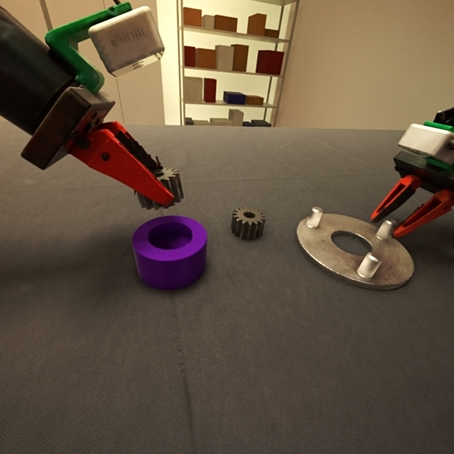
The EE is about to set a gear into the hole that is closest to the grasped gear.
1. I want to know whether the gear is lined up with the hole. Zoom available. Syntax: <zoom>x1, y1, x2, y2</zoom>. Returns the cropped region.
<zoom>130, 170, 230, 270</zoom>
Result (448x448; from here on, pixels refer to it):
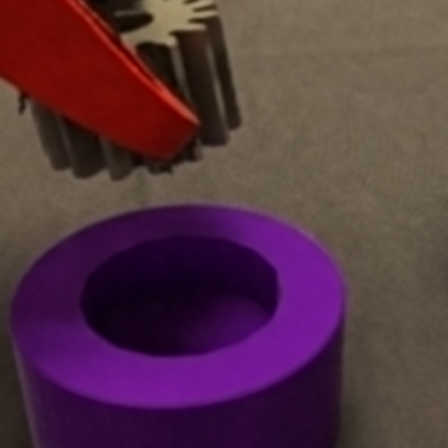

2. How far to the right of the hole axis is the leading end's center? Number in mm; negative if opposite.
-5.1

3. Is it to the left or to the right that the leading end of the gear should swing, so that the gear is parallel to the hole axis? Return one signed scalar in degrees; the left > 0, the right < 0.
9

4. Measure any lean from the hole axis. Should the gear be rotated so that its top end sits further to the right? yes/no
yes

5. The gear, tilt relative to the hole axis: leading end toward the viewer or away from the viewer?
Toward

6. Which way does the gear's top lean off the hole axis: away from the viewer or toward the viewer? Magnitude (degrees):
6 degrees away

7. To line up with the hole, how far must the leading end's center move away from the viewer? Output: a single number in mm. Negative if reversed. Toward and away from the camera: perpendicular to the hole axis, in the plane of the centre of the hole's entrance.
-22.8
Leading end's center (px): (145, 136)
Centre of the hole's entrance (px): (182, 291)
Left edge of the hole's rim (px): (79, 300)
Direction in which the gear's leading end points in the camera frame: [0.09, 0.85, 0.52]
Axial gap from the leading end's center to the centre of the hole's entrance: 26.3 mm
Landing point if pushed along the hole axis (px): (154, 234)
